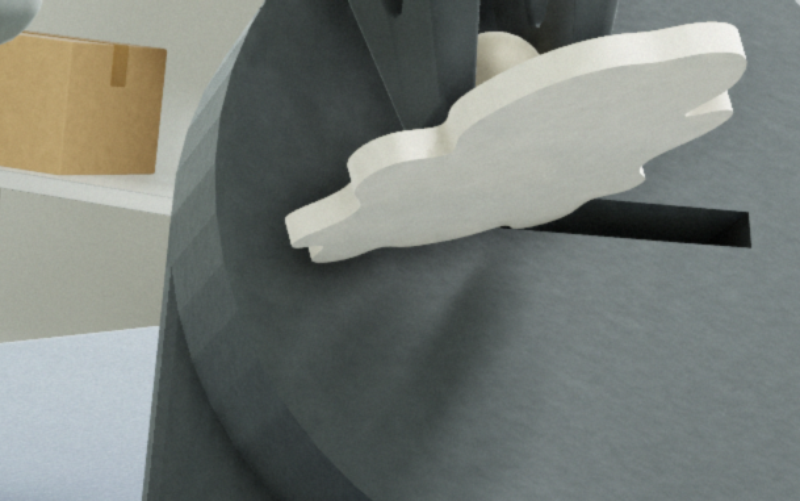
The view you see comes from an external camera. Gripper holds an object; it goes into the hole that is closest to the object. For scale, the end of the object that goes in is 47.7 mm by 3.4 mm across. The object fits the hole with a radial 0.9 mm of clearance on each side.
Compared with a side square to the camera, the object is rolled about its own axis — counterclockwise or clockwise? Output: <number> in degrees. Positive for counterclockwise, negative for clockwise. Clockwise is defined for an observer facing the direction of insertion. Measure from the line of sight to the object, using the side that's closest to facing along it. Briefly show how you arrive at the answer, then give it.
Across its leading end, its midline runs from (426, 219) to (433, 243)
Square to the camera, that would run from (421, 221) to (438, 241)
So it's rolled about 26° clockwise
So: -26
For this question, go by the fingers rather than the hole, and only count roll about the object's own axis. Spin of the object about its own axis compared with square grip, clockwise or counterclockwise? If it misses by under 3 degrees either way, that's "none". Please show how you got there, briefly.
Across its leading end, its midline runs from (426, 219) to (433, 243)
Square in the fingers, that would run from (429, 218) to (430, 244)
So it's rolled about 13° counterclockwise
So: counterclockwise
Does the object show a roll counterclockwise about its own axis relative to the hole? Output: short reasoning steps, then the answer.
Across its leading end, its midline runs from (426, 219) to (433, 243)
Matched to the hole, that would run from (429, 218) to (430, 244)
So it's rolled about 14° counterclockwise
So: yes
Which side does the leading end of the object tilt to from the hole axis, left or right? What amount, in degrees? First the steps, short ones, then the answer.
Leading end at (429, 231)
50 mm back along its center line: (592, 99)
If it were straight, that would be at (590, 83)
The difference has a component of 1.1 px right
At about 8.46 px/mm, that's 1.1 / 8.46 = 0.1 mm
Its tail end leans asin(0.1 / 50) = 0° that way
So: 0 degrees
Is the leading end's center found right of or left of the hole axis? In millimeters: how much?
22.8 mm left
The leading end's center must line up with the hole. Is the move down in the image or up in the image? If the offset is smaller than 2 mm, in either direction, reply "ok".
up
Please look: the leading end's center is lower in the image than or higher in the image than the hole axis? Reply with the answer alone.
lower
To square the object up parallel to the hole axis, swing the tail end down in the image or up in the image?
up
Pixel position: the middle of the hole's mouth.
(583, 216)
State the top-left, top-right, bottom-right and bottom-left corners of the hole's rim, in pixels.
(407, 182), (748, 212), (751, 248), (408, 220)
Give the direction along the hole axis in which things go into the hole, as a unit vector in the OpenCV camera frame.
[-0.33, 0.25, 0.91]
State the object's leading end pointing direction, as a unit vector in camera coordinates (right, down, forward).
[-0.33, 0.22, 0.92]
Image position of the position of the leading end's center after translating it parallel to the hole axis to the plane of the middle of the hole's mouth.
(422, 238)
